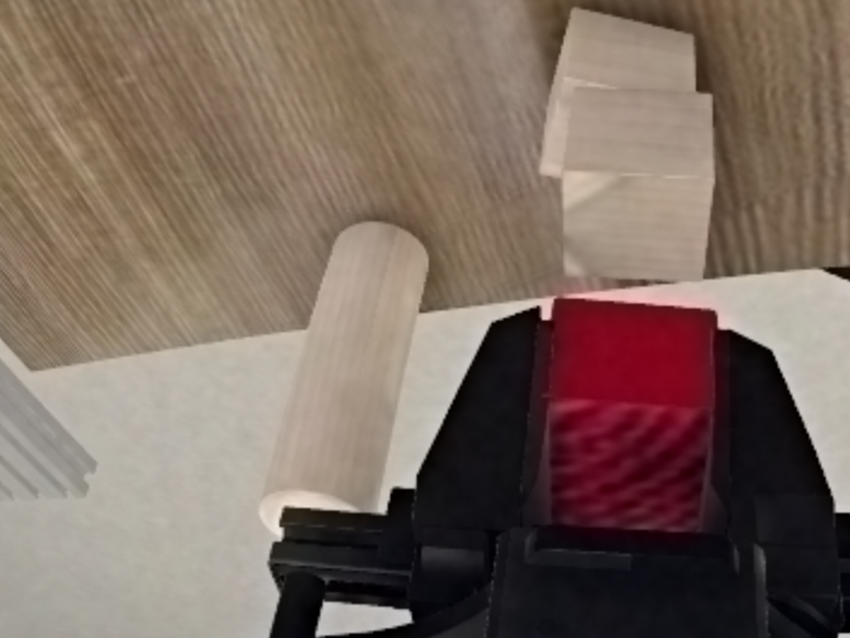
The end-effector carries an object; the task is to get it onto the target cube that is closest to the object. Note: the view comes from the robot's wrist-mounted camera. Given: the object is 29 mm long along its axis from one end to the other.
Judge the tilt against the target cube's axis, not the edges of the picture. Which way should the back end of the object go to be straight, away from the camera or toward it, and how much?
Away from the camera, 18 degrees.

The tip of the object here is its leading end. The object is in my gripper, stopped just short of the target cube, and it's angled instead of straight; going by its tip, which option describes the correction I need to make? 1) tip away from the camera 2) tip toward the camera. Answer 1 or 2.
2

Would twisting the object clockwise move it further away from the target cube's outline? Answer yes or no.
Yes

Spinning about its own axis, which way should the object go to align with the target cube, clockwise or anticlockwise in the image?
It should go anticlockwise.

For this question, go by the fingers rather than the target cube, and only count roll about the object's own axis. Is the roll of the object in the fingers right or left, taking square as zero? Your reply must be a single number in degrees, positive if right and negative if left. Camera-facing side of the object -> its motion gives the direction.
+1
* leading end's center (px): [629, 371]
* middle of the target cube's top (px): [635, 230]
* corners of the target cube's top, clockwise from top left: [560, 172], [715, 179], [703, 284], [563, 277]
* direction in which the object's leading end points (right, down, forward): [-0.01, -0.60, 0.80]
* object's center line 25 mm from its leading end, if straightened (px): [624, 490]
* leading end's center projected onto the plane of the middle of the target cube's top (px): [635, 230]
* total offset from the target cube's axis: 0.01 cm
